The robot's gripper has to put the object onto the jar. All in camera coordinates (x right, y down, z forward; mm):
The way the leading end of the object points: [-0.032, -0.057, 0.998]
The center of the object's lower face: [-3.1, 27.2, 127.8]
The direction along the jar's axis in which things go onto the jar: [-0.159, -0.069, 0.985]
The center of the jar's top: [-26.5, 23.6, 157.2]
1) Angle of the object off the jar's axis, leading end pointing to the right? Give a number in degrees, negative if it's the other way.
7.3

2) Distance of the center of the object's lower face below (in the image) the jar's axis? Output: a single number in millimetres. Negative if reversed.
1.5

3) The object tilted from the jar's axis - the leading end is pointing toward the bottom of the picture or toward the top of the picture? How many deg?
0.7 deg down

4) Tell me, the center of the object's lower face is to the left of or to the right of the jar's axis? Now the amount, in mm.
18.3 mm right
